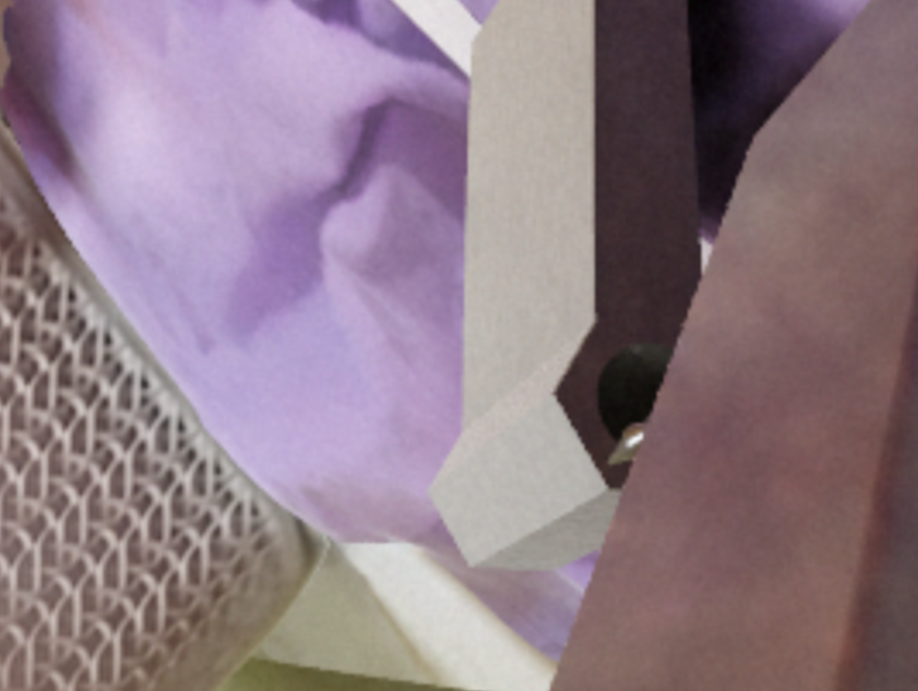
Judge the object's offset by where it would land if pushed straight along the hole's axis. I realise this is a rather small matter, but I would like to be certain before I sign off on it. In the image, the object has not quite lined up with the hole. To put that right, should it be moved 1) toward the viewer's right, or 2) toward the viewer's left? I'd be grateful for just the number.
1

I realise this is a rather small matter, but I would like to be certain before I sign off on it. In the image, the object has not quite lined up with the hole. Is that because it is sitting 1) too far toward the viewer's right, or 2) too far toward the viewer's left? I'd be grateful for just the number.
2

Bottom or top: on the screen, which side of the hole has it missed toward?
bottom

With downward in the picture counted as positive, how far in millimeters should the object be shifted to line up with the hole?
-6.8 mm

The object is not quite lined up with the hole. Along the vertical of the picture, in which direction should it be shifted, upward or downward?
Upward

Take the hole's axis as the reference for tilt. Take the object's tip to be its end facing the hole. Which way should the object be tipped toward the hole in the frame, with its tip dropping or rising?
rising
